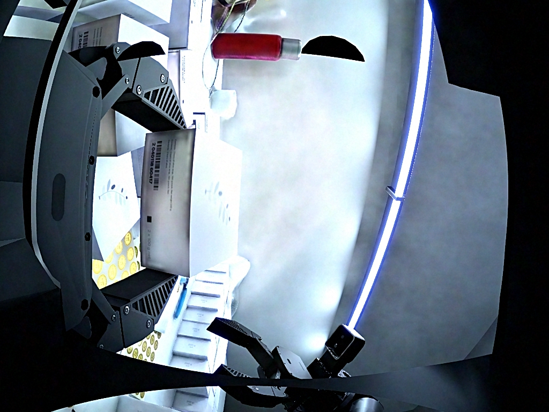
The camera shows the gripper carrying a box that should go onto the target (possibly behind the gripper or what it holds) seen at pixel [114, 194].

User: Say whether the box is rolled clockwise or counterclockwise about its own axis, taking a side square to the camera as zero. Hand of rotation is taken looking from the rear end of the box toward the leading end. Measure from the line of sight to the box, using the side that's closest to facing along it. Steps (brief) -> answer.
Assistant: Across its leading end, its midline runs from (172, 256) to (177, 143)
Square to the camera, that would run from (171, 256) to (178, 144)
So it's rolled about 2° counterclockwise
Final answer: Counterclockwise
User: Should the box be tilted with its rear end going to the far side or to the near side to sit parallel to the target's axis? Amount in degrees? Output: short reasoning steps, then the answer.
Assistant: If it were straight, the box would be seen about 69° from end-on
It's seen about 54° from end-on
Its rear end leans 69 - 54 = 15° to the near side, so its leading end points to the far side
Final answer: Far side, 15°
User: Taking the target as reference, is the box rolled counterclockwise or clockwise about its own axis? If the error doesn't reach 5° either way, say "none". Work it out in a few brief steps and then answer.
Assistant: Across its leading end, its midline runs from (172, 256) to (177, 143)
Matched to the target, that would run from (185, 247) to (161, 144)
So it's rolled about 26° clockwise
Final answer: Clockwise
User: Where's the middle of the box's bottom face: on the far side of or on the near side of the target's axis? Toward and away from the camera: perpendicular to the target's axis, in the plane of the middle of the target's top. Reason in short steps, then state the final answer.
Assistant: Leading end at (173, 200), target at (114, 194)
Gap along the axis ≈ 70.3 mm
Pushed straight on, it lands at (110, 194)
Its miss has a component of 3.9 px to the near side
Scale that way ≈ 0.54 px/mm
Offset = 3.9 / 0.54 = 7.2 mm
Final answer: Near side
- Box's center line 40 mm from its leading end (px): (212, 202)
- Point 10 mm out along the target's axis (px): (122, 195)
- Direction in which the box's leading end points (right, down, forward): [-0.97, -0.06, 0.24]
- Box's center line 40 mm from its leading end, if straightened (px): (216, 204)
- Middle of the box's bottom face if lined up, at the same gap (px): (176, 200)
